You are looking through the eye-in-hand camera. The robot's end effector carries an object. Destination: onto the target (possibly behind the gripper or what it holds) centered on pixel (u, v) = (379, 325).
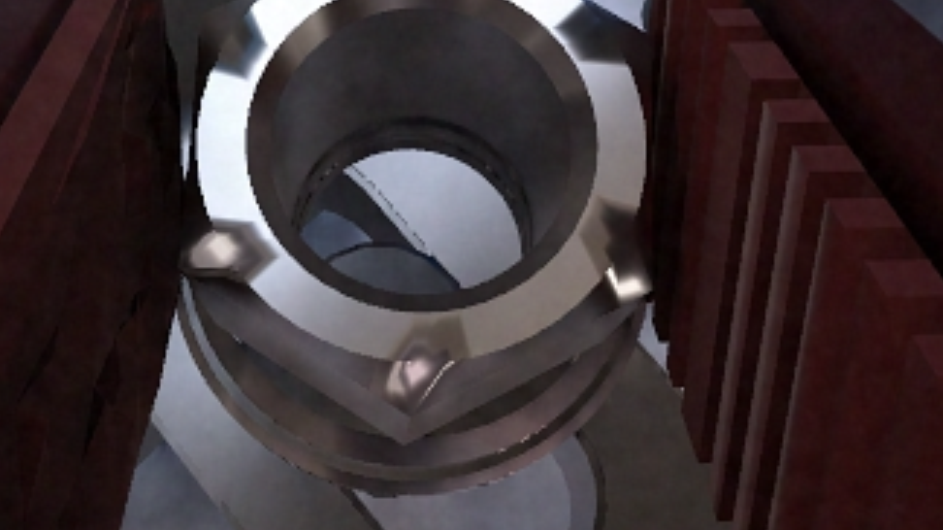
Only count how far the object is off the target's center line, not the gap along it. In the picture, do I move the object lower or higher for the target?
Move it lower in the picture.
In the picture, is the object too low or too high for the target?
It's too high in the picture.
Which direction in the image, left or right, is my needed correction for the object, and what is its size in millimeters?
Left, 2.2 mm
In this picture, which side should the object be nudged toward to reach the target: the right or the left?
It should be nudged toward the left.
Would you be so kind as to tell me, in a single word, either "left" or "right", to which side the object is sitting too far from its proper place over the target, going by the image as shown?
right
